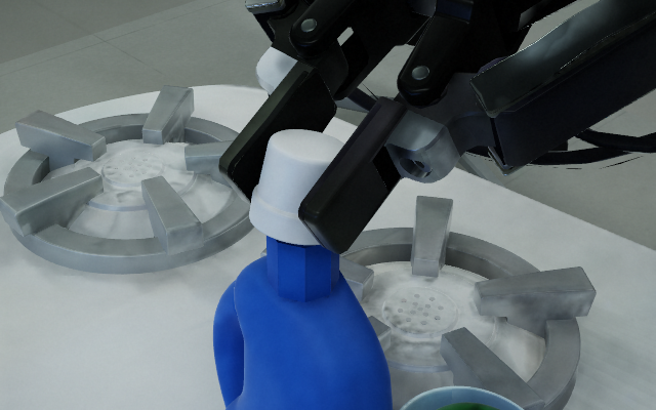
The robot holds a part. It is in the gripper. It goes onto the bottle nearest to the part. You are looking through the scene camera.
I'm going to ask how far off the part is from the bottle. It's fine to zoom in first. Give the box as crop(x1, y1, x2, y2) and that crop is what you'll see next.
crop(200, 100, 380, 280)
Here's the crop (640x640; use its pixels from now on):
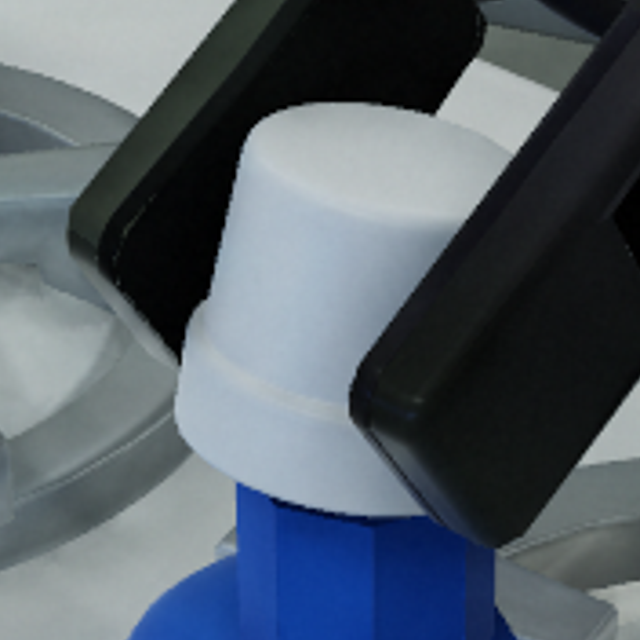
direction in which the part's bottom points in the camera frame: [-0.18, 0.89, 0.42]
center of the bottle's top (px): (367, 447)
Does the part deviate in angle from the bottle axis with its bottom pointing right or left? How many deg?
left, 10 degrees
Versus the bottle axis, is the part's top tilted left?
no
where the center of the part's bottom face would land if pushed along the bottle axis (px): (341, 480)
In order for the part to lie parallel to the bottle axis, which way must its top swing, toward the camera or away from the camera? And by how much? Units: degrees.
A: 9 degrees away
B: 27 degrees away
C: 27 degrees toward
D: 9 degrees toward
D
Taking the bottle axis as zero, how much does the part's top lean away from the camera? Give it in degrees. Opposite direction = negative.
9
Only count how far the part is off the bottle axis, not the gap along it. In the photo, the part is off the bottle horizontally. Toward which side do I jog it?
The right side
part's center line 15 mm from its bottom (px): (374, 255)
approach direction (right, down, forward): [-0.01, 0.82, 0.57]
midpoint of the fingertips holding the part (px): (279, 402)
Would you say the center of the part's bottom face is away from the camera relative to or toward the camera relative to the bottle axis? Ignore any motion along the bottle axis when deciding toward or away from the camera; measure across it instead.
toward
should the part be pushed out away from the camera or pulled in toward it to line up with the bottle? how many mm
pushed out away from the camera, 4.3 mm
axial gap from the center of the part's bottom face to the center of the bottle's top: 4.1 mm
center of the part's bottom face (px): (341, 436)
